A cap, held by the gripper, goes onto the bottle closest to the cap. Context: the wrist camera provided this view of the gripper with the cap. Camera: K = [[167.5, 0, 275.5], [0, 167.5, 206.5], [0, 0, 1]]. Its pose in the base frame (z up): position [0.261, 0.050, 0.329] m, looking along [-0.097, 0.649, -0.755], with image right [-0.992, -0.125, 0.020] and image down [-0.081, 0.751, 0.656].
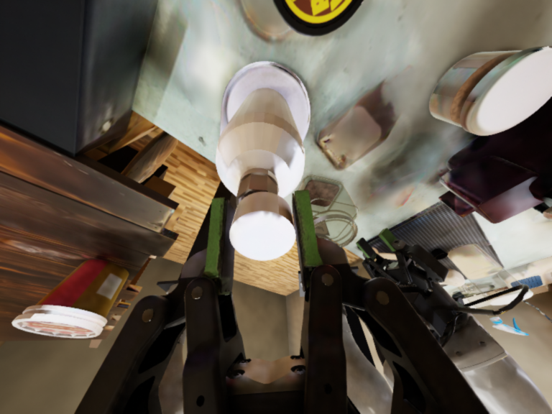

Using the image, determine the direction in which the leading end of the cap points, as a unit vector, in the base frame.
[0.00, 0.14, -0.99]
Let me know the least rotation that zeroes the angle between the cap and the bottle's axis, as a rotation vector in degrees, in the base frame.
[-8, 0, 0]
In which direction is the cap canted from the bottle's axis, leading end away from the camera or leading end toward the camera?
away
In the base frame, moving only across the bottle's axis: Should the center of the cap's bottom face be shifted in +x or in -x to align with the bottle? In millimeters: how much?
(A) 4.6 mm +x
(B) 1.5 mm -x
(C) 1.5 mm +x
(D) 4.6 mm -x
A
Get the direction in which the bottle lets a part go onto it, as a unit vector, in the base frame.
[0.00, 0.00, -1.00]
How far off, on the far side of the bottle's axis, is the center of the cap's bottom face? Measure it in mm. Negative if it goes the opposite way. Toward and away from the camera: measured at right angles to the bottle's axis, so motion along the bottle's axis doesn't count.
-0.6
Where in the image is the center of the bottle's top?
(257, 206)
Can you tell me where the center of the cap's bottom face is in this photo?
(263, 216)
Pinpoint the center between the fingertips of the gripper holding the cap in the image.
(262, 203)
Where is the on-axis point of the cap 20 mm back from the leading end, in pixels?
(262, 240)
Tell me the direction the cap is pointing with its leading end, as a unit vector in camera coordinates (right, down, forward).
[-0.03, -0.54, 0.84]
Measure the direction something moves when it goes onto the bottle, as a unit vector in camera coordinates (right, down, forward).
[-0.02, -0.66, 0.75]
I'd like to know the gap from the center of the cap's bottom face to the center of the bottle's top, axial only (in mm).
9.4 mm
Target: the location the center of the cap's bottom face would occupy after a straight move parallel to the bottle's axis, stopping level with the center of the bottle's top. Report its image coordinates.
(264, 206)
